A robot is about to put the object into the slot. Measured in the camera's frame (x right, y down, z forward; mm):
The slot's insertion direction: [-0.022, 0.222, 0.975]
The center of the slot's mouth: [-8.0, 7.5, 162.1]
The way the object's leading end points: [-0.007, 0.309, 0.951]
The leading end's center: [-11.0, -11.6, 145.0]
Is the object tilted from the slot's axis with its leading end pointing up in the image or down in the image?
Down
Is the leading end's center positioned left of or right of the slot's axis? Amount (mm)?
Left, 3.5 mm
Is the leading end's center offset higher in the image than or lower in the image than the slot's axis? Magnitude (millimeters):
Higher, 14.8 mm
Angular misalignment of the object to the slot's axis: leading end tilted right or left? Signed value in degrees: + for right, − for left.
1
